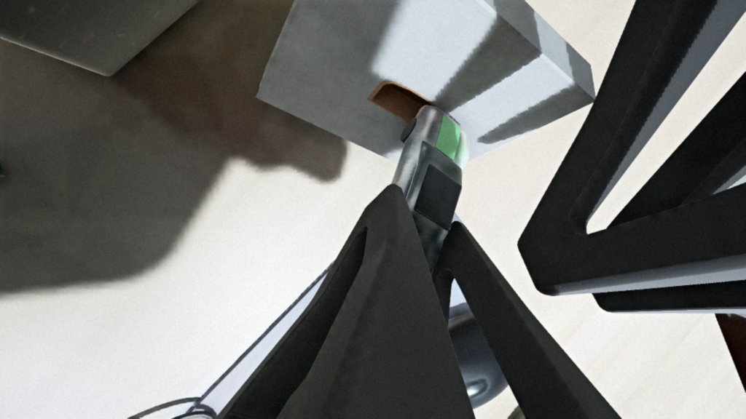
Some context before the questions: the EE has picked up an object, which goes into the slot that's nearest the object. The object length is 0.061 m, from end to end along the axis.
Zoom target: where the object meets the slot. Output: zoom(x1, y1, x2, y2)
zoom(320, 40, 600, 320)
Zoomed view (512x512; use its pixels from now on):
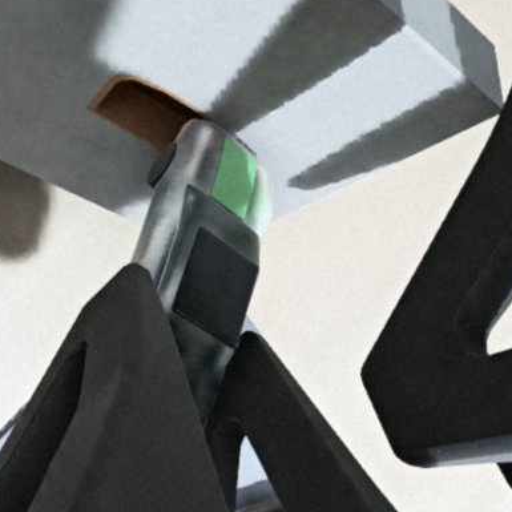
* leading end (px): [231, 144]
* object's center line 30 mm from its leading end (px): [187, 276]
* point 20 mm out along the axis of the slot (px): [153, 212]
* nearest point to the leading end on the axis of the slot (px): [163, 128]
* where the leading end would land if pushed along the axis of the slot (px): [231, 138]
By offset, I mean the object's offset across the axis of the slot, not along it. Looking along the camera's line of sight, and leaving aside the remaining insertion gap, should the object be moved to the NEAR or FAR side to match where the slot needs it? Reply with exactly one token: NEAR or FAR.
NEAR
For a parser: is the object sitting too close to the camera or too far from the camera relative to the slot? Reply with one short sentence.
It is too far from the camera.
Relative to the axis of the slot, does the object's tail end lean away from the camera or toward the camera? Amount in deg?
toward, 2 degrees
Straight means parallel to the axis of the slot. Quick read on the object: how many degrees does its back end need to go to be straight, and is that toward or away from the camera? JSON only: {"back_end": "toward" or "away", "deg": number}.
{"back_end": "away", "deg": 2}
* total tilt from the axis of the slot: 12 degrees
